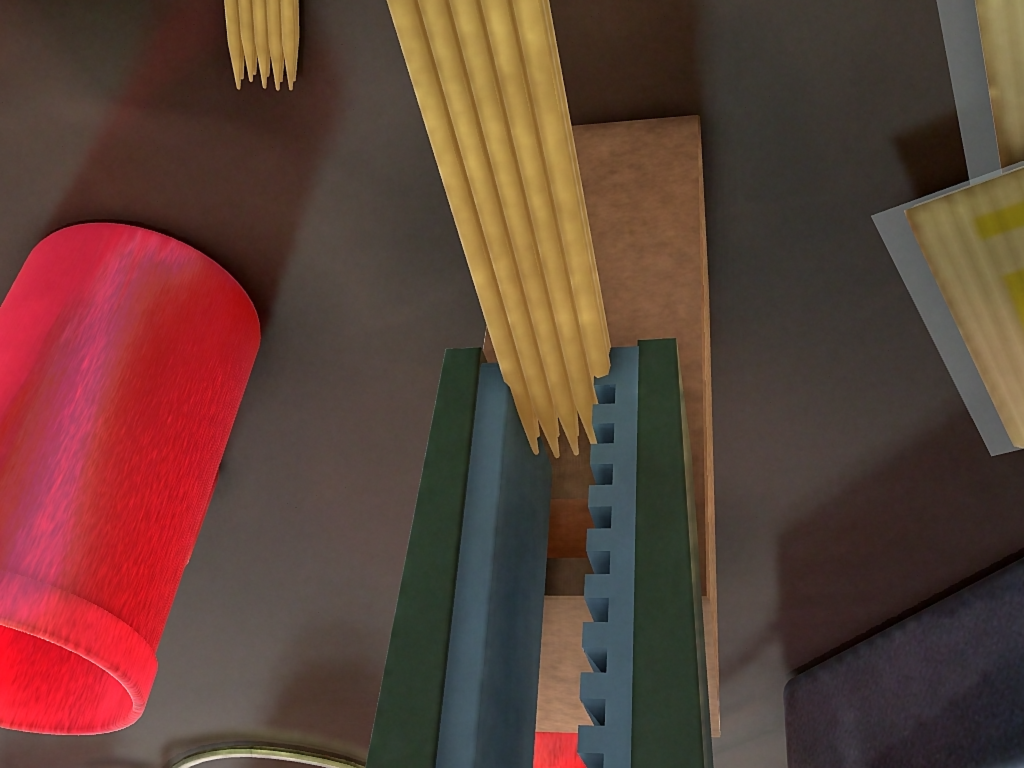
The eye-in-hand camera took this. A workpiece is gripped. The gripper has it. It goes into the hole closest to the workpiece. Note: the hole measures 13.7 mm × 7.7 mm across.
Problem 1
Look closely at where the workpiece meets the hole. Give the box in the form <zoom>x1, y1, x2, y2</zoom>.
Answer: <zoom>340, 180, 800, 640</zoom>
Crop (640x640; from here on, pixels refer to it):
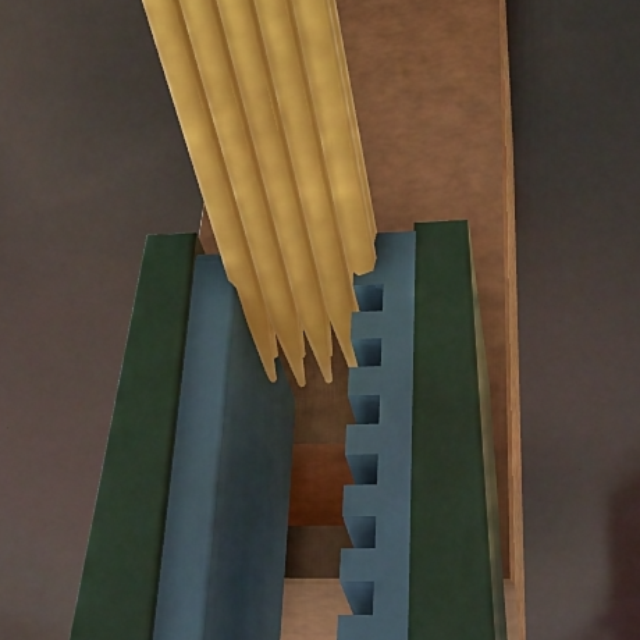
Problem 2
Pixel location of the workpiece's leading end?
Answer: [330, 373]
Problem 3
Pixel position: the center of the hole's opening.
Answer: [306, 484]
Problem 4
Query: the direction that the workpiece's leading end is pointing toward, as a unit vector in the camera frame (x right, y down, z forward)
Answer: [0.19, 0.63, 0.76]
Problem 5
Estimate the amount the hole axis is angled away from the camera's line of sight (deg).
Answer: 33 degrees
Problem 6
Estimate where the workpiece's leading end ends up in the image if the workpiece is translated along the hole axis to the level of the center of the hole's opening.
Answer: [353, 473]
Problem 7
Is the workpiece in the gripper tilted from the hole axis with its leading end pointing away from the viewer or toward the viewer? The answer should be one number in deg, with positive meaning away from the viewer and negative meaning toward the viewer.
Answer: 0
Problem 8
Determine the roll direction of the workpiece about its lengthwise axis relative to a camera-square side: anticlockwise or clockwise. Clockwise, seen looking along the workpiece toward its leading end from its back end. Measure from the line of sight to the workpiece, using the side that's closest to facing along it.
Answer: Clockwise
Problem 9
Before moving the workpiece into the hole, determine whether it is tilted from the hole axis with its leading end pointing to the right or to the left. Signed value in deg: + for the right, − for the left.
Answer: +1
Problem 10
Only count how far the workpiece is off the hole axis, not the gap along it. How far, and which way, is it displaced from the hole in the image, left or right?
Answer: 3.8 mm right
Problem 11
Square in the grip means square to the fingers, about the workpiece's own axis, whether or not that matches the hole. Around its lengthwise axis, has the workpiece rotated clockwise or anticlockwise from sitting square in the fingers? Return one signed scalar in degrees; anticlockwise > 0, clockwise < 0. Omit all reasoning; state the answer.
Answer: +1
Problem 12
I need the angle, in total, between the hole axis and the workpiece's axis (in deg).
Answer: 1 degree
